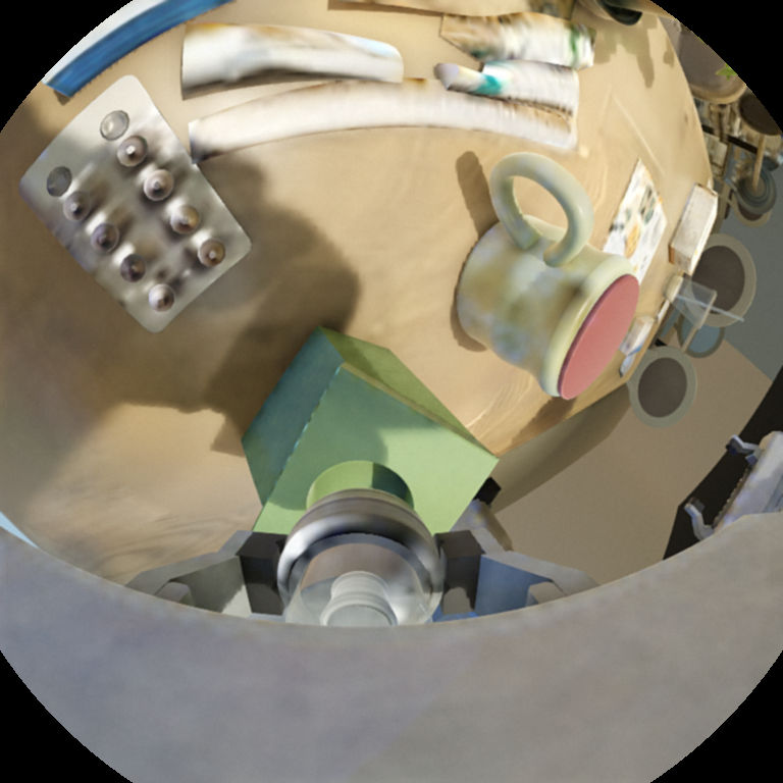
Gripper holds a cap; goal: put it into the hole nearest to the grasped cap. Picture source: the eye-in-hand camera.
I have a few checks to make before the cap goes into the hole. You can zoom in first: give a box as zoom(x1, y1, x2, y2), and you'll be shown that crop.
zoom(160, 370, 540, 750)
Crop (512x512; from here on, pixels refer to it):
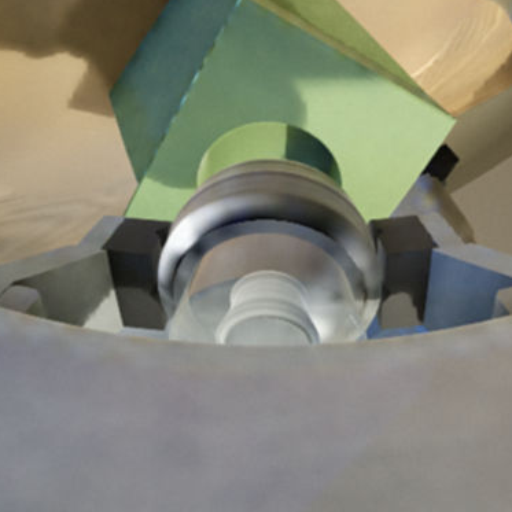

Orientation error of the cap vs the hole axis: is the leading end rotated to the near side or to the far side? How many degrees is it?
Far side, 7.3°

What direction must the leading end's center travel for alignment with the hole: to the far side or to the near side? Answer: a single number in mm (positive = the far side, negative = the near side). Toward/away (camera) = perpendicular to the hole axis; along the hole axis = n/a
4.6

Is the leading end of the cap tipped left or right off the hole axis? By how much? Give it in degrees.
Right, 0.5°

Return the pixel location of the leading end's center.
(271, 241)

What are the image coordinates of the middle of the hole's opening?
(269, 189)

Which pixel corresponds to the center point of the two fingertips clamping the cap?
(271, 249)

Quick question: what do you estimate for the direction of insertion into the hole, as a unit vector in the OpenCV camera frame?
[-0.07, -0.14, 0.99]

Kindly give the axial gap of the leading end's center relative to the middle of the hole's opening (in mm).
32.6 mm

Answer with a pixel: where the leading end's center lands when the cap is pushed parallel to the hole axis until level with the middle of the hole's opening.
(273, 175)
